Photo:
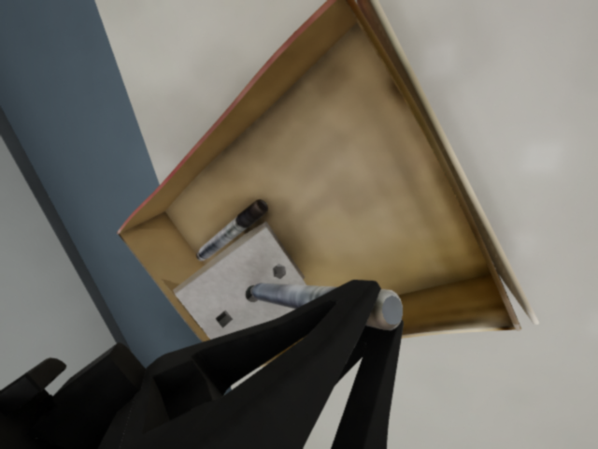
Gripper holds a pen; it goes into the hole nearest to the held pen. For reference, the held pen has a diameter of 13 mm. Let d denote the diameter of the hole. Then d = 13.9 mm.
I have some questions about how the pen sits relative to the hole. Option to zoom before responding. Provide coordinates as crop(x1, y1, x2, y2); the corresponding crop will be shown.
crop(210, 240, 310, 340)
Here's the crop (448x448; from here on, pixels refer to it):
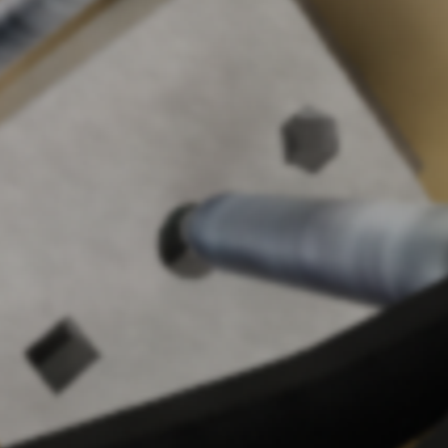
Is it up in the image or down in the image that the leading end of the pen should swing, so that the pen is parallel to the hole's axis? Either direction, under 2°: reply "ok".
ok
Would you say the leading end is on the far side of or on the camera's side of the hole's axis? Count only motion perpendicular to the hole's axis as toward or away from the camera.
Camera's side
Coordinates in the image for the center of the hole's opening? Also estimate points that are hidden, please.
(194, 240)
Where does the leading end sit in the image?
(197, 227)
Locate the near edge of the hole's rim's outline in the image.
(158, 231)
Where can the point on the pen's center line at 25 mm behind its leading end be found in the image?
(244, 234)
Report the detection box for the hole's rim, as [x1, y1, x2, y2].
[157, 202, 229, 279]
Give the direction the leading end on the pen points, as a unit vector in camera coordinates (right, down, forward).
[-0.46, 0.17, 0.87]
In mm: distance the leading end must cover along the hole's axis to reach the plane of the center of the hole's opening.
Can't tell exactly at this size: roughly 0 to 13 mm. A closer look would help.
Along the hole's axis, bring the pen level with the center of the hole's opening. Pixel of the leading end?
(185, 224)
